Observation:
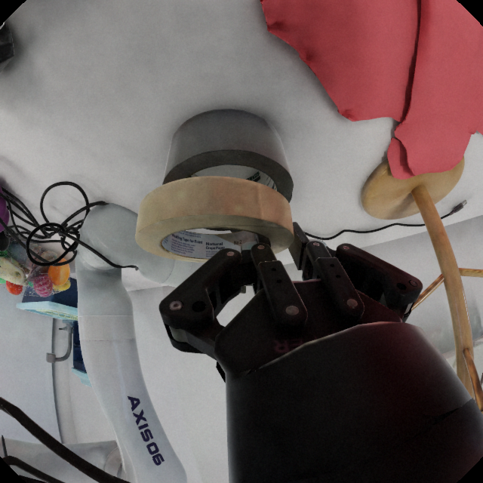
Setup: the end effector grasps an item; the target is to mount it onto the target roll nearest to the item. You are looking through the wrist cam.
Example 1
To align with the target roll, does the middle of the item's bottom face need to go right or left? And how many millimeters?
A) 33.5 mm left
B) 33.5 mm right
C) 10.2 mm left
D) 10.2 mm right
D
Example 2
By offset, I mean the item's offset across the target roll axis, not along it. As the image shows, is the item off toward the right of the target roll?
No
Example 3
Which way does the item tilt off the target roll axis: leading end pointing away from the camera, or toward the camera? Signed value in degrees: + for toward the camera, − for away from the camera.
8
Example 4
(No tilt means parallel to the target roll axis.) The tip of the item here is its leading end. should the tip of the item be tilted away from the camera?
yes
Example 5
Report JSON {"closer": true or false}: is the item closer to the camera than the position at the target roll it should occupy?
{"closer": false}
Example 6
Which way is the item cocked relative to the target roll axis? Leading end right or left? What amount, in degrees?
right, 1°
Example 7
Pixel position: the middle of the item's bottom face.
[214, 216]
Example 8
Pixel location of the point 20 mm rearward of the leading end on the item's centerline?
[214, 241]
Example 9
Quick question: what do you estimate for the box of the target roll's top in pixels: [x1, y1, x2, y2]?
[160, 150, 293, 231]
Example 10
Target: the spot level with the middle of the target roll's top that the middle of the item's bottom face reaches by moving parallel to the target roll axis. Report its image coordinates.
[214, 206]
